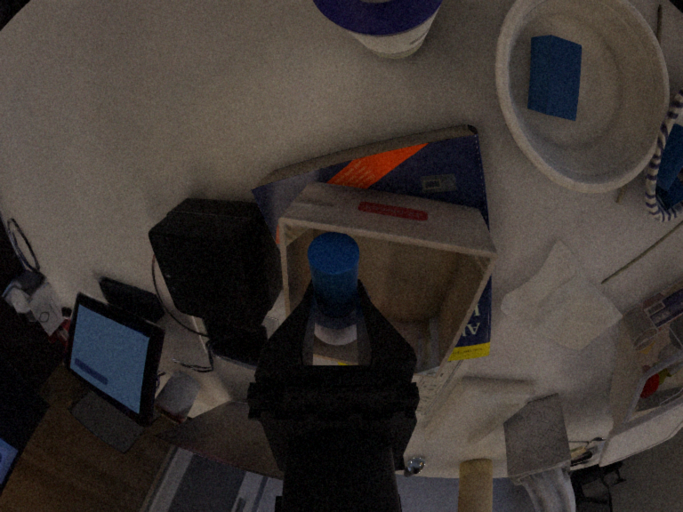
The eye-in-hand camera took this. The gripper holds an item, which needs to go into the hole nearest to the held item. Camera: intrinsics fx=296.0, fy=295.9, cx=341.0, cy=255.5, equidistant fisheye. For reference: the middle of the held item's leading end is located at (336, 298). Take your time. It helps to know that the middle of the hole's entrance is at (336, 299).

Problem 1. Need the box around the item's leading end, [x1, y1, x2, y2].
[316, 280, 356, 316]
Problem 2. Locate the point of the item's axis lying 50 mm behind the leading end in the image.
(333, 261)
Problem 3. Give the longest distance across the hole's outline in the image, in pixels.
42 px
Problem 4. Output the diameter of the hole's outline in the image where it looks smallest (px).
37 px
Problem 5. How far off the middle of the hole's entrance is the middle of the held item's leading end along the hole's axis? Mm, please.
4.3 mm
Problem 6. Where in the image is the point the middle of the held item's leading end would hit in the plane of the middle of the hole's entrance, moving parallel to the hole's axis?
(336, 301)
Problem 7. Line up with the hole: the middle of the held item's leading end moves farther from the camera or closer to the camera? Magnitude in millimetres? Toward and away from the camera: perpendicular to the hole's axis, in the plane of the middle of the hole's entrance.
farther, 1.6 mm
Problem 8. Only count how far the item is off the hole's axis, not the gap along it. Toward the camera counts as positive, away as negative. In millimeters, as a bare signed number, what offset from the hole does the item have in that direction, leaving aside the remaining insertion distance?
1.6
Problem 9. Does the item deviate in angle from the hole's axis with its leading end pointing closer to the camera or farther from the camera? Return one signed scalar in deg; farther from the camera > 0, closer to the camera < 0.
1.6
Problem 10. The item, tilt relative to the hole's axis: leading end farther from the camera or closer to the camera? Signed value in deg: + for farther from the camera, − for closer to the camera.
1.6
